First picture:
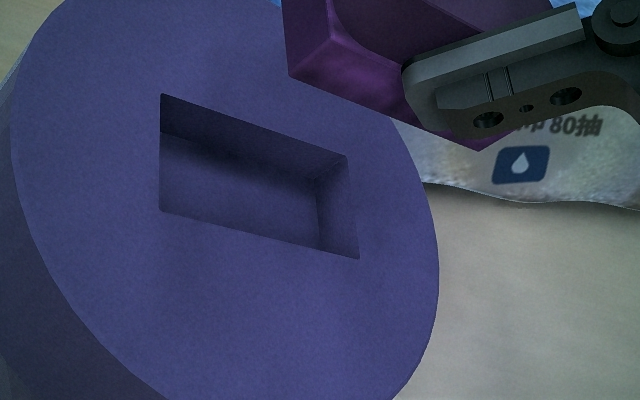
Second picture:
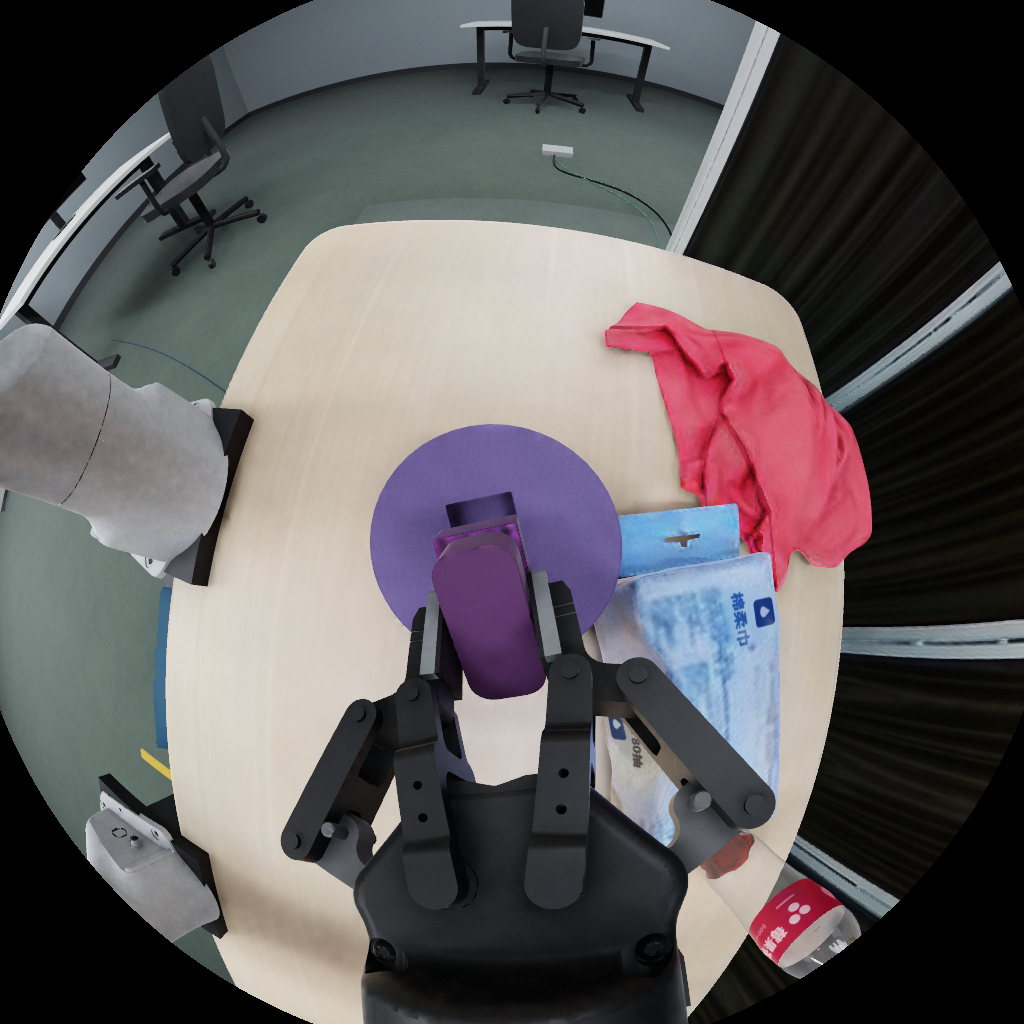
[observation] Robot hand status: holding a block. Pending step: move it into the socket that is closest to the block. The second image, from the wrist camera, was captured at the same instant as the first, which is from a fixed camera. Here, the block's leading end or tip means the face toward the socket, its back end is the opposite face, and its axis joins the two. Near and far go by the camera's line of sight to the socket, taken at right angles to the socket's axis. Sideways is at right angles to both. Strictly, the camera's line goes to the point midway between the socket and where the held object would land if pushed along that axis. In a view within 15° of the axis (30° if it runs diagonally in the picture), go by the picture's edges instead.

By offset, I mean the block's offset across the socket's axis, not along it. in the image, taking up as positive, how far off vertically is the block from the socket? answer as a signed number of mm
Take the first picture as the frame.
+5.3 mm
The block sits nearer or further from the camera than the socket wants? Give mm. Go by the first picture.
Further, 4.4 mm.
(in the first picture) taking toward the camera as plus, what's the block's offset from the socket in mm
-4.4 mm
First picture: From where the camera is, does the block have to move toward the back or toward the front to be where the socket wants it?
front
